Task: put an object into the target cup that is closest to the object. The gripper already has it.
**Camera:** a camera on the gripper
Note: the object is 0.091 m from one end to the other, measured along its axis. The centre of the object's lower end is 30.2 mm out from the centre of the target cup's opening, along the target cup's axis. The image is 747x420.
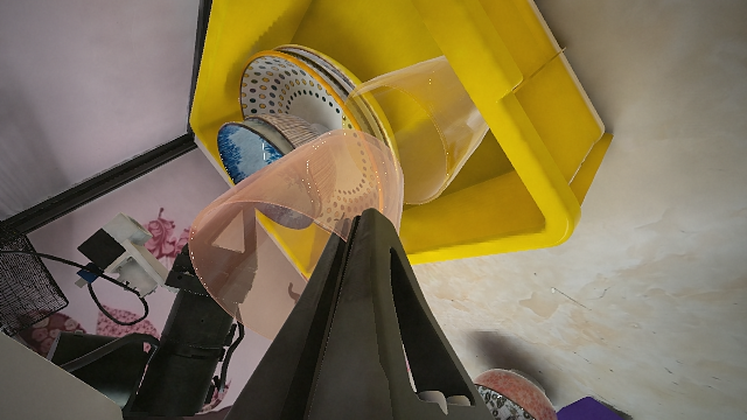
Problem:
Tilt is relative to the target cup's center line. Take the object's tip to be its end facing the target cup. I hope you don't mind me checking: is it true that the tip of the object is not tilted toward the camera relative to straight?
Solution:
Yes

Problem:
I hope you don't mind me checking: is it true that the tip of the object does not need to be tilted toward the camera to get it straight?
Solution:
No

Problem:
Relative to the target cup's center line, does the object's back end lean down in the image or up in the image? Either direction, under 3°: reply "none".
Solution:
down

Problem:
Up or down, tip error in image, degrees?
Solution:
Up 11.6°

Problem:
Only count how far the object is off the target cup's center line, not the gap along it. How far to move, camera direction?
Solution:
7.4 mm toward the camera.

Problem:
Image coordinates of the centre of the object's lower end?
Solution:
(353,177)

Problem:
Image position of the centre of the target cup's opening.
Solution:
(390,148)

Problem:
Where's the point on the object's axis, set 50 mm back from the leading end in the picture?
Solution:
(321,226)

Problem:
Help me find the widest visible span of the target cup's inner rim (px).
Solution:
128 px

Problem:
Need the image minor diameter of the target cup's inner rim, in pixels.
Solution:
85 px

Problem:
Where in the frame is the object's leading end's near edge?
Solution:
(388,145)

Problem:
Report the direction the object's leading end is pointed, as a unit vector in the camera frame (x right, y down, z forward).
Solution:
[0.26, -0.55, 0.79]

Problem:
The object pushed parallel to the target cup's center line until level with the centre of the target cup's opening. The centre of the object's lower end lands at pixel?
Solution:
(385,154)
